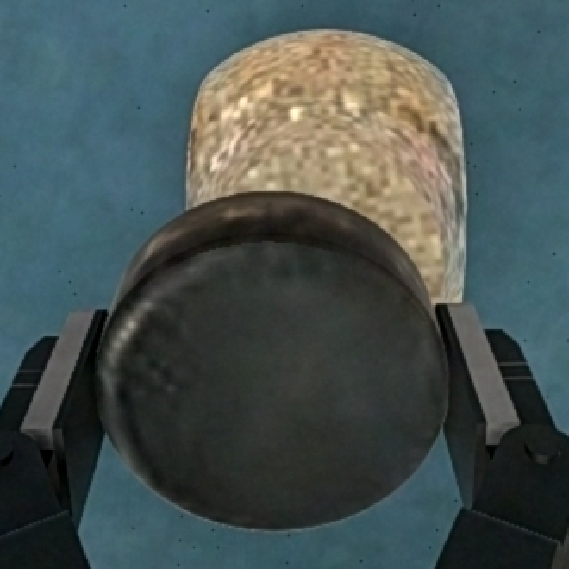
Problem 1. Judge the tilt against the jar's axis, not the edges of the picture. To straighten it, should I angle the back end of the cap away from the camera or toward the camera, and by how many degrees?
Toward the camera, 11.4 degrees
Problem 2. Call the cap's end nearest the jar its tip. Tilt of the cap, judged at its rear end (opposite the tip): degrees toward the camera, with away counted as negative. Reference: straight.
-11.4°
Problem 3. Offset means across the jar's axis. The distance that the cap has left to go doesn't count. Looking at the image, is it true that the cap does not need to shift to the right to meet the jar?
No
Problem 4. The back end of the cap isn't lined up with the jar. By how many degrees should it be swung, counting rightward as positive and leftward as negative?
-3.7°
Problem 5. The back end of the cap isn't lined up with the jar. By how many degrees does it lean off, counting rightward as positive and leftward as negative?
+3.7°
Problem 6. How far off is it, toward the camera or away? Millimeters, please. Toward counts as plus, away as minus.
-8 mm
